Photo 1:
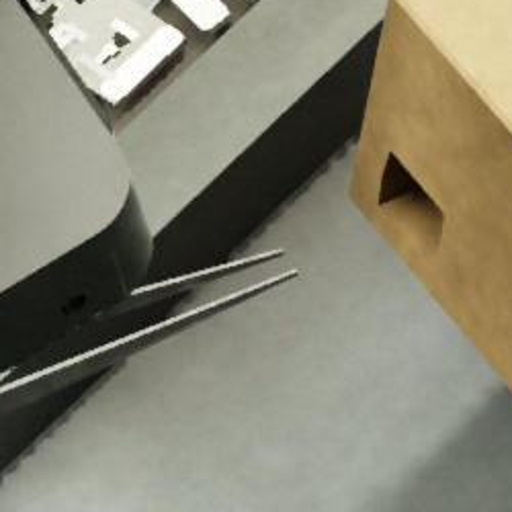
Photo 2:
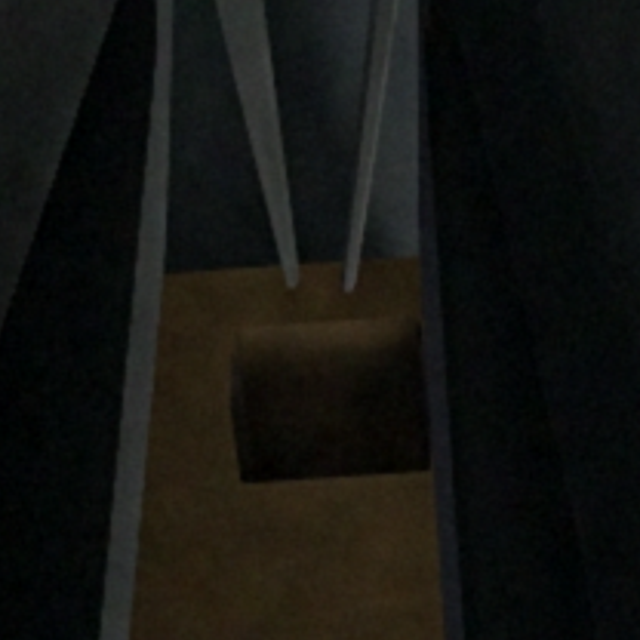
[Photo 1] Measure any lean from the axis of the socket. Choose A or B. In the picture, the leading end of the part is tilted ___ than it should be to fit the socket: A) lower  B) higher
A

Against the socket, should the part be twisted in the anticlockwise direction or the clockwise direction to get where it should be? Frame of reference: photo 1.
anticlockwise

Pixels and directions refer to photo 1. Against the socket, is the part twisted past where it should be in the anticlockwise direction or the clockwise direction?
clockwise

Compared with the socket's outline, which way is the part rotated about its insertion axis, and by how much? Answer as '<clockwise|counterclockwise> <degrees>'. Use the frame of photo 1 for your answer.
clockwise 9
